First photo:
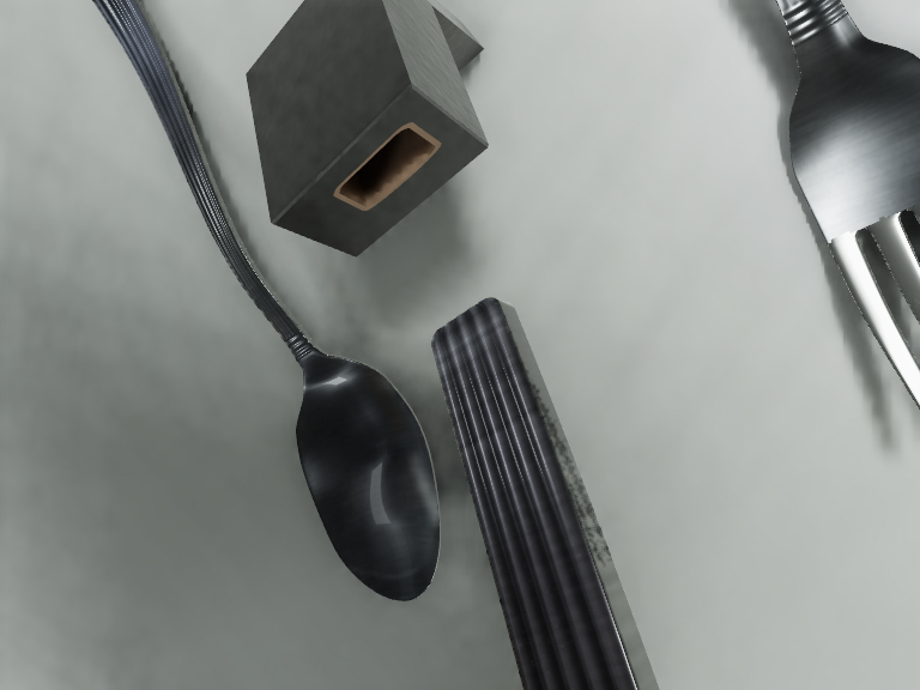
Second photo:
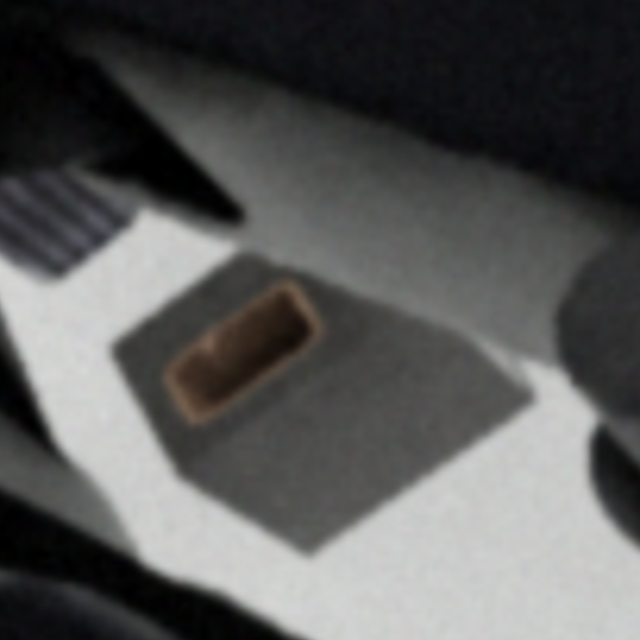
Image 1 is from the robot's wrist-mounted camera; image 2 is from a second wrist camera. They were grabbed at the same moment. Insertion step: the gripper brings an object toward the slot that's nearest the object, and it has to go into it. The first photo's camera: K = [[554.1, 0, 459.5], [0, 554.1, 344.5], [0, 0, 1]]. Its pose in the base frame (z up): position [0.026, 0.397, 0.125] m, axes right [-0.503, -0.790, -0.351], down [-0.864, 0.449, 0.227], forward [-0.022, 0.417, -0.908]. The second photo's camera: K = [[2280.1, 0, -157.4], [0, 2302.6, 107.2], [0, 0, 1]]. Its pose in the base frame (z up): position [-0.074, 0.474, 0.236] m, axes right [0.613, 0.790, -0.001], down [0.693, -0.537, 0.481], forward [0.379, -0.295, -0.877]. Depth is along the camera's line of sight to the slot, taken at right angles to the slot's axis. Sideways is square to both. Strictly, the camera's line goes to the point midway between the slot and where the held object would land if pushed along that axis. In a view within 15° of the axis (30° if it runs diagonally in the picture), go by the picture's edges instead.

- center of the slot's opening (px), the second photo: (241, 352)
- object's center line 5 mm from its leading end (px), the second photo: (62, 215)

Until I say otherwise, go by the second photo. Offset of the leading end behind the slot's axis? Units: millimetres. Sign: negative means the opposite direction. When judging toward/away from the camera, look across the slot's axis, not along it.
6

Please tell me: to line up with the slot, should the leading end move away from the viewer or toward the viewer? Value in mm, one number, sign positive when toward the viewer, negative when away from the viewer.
6
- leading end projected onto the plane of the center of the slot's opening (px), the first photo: (423, 178)
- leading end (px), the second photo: (87, 235)
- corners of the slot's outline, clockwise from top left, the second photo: (167, 367), (284, 283), (317, 336), (197, 421)
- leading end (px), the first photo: (469, 318)
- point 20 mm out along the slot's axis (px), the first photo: (421, 287)
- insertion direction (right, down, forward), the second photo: [0.54, 0.38, 0.75]
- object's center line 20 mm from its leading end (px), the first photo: (516, 468)
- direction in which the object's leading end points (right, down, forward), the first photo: [-0.26, -0.88, 0.40]
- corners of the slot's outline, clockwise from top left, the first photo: (335, 191), (405, 125), (438, 148), (370, 208)

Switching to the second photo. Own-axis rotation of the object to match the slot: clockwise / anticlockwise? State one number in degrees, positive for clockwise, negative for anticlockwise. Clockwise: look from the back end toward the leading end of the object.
1
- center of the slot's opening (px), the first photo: (386, 170)
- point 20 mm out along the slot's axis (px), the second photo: (151, 286)

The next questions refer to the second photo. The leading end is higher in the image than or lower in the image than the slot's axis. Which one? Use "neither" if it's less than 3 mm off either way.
neither

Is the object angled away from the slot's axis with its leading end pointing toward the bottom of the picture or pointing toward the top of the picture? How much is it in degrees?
1 degree down

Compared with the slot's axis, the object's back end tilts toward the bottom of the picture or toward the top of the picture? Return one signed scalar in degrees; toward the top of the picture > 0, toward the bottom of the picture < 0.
1
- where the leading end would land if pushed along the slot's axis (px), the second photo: (199, 318)
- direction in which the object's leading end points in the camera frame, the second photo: [0.53, 0.40, 0.75]
